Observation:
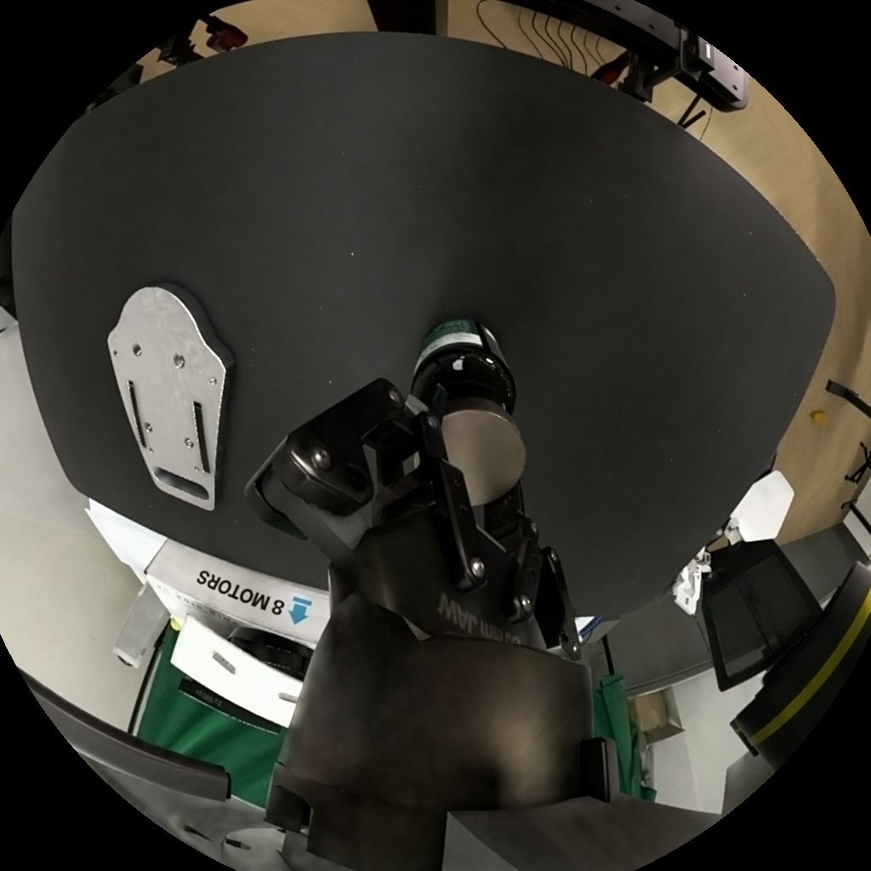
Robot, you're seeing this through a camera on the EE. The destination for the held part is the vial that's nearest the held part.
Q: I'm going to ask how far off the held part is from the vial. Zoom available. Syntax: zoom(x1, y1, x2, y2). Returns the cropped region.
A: zoom(360, 340, 580, 560)
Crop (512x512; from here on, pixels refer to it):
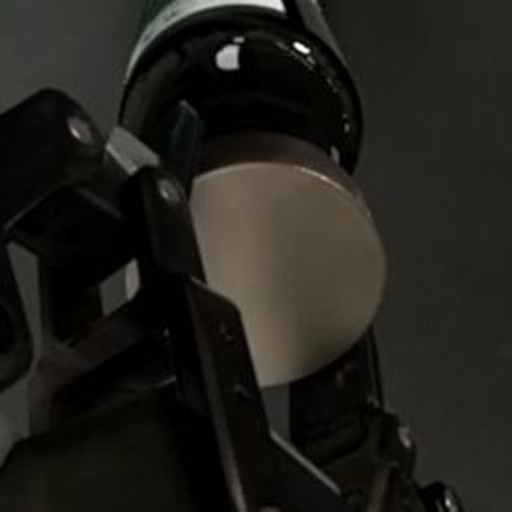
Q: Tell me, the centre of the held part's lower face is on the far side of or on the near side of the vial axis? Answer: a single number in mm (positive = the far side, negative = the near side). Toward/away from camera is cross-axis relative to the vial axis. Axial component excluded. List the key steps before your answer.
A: Leading end at (251, 244), vial at (246, 189)
Gap along the axis ≈ 5.3 mm
Pushed straight on, it lands at (250, 231)
Its miss has a component of 41.5 px to the far side
Scale that way ≈ 3.75 px/mm
Offset = 41.5 / 3.75 = 11.1 mm
Answer: 11.1
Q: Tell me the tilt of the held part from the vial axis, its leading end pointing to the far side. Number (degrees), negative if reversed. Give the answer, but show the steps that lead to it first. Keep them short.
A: If it were straight, the held part would be seen about 34° from end-on
It's seen about 29° from end-on
Its rear end leans 34 - 29 = 5° to the near side, so its leading end points to the far side
Answer: 5
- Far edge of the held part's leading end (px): (259, 341)
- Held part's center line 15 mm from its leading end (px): (255, 278)
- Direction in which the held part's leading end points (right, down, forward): [0.03, -0.45, 0.89]
